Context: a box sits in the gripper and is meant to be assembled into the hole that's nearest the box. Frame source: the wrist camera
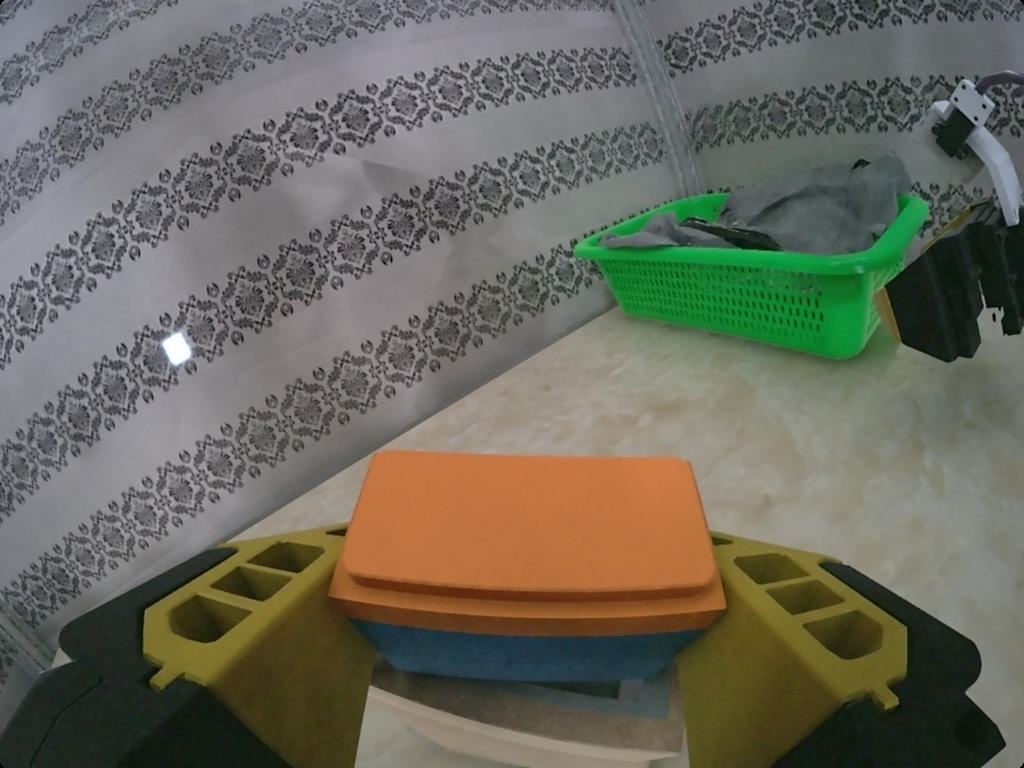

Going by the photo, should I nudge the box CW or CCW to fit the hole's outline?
Nudge it 12° CW.
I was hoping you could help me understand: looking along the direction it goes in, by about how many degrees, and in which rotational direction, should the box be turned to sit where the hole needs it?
12° clockwise
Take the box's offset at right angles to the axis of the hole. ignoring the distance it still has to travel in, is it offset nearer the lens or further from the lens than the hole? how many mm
nearer the lens, 3 mm
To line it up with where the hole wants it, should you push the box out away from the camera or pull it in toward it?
Push out
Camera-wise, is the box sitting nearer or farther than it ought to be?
nearer
